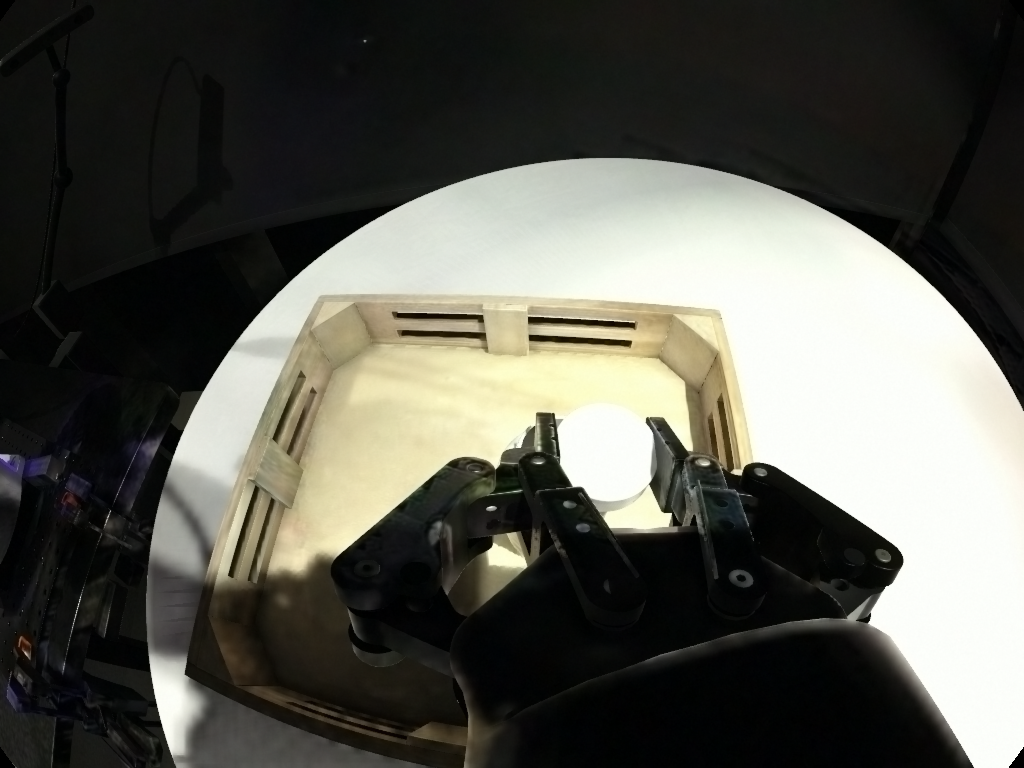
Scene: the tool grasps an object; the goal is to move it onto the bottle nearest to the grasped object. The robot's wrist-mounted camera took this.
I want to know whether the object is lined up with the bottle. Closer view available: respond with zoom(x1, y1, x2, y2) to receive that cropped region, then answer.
zoom(410, 350, 690, 630)
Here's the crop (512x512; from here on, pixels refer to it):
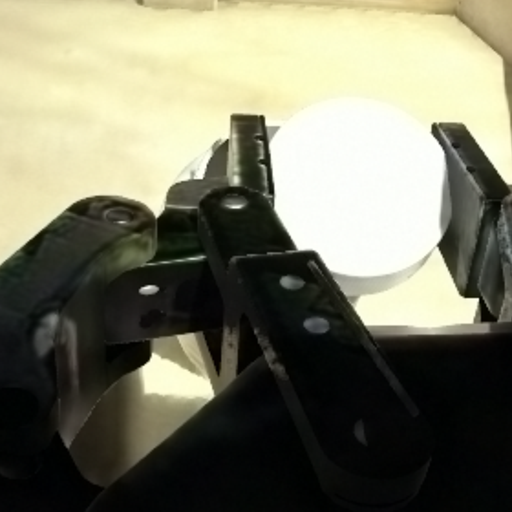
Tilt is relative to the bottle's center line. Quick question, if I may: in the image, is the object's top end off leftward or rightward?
It is off 3.2° rightward.
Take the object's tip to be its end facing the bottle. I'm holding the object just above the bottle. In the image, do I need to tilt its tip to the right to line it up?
Yes
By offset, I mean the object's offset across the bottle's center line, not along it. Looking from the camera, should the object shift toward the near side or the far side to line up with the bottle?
Far side
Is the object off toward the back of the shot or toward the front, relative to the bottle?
Toward the front
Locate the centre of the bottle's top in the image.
(273, 185)
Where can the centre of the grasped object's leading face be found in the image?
(349, 205)
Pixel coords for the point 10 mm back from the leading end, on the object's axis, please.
(358, 184)
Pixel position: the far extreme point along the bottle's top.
(288, 119)
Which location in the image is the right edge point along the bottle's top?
(352, 200)
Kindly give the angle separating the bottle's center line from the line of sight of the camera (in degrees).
26.5 deg
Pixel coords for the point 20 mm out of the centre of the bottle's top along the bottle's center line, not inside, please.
(277, 141)
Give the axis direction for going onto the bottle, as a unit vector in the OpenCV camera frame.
[0.05, 0.58, 0.81]
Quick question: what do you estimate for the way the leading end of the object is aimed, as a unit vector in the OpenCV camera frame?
[0.00, 0.57, 0.82]
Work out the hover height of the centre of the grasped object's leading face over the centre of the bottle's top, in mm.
7 mm
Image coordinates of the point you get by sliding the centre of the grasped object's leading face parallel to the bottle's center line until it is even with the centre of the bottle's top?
(345, 218)
